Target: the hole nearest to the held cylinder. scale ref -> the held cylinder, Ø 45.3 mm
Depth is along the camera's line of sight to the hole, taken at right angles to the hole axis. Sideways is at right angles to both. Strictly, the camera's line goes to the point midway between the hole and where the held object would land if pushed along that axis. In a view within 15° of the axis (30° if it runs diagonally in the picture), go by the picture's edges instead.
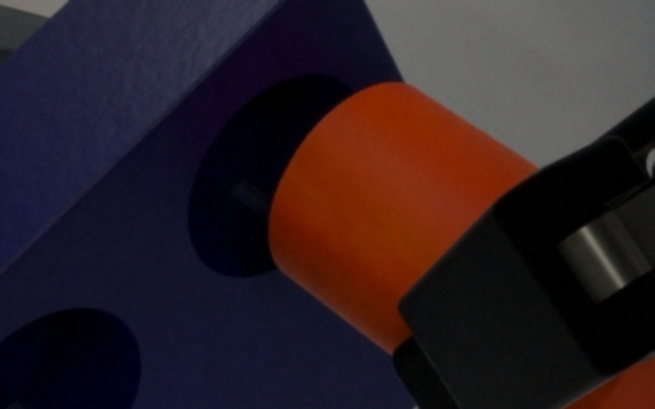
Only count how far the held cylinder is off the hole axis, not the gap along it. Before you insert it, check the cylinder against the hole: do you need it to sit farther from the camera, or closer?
Closer
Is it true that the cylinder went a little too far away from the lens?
Yes
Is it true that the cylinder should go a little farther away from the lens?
No
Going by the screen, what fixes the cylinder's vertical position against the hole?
Bring it lower
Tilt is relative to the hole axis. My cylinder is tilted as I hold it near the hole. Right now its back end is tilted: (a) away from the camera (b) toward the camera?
a
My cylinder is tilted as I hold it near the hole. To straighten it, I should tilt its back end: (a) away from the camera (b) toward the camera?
b
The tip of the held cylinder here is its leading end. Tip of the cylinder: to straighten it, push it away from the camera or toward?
Away
